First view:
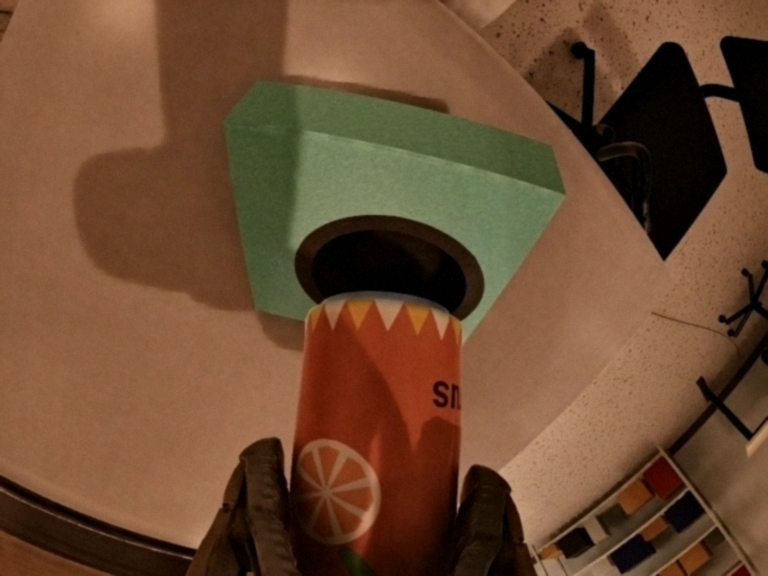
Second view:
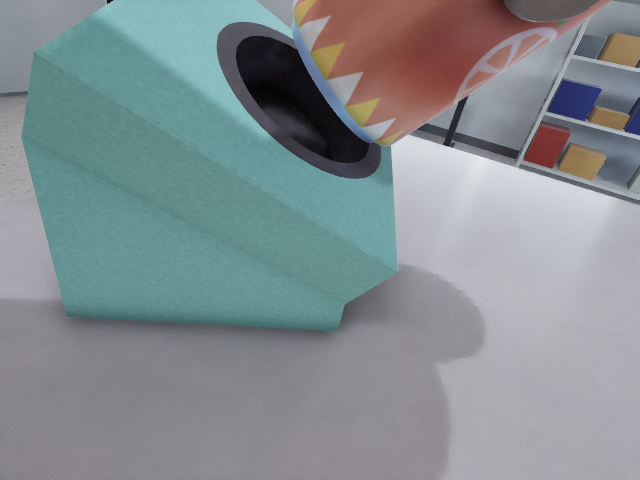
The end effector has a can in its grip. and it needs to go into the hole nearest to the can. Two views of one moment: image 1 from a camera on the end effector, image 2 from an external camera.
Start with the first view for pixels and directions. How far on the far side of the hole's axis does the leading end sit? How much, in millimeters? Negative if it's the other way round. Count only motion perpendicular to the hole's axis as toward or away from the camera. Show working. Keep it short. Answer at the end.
The first view: leading end at x=384, y=311, hole at x=387, y=285
The second view: leading end at x=334, y=85, hole at x=309, y=98
Let g be the gap along the axis, d the offset away from the first view's camera, and s the offset to the right in the first view
s ≈ 0.7 mm
In the first view it looks 11.5 mm out along the axis: 0.81 g + 0.58 d = 11.5
In the second view it looks 4.7 mm across the axis (right is positive): 0.96 d - 0.27 s = 4.7
Solving: g = 10.6 mm, d = 5.1 mm
=> 5.1
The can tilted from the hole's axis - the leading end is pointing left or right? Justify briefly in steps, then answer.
Leading end at x=384, y=311
50 mm back along its center line: x=377, y=428
If it were straight, that would be at x=365, y=422
The difference has a component of 12.9 px right
At about 2.56 px/mm, that's 12.9 / 2.56 = 5.0 mm
Its back end leans asin(5.0 / 50) = 6° that way, so its leading end points left
=> Left
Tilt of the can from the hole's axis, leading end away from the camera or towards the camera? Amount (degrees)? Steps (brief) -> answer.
If it were straight, the can would be seen about 58° from end-on
It's seen about 73° from end-on
Its back end leans 73 - 58 = 15° away from the camera, so its leading end points towards the camera
=> Towards, 15 degrees
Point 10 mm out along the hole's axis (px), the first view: x=384, y=304
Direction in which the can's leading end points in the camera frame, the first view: [0.06, -0.93, 0.35]
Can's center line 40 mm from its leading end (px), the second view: x=420, y=18
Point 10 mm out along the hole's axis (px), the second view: x=323, y=80
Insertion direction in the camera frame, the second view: [-0.60, 0.49, 0.63]
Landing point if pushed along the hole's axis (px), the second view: x=319, y=104
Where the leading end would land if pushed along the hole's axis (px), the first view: x=388, y=292
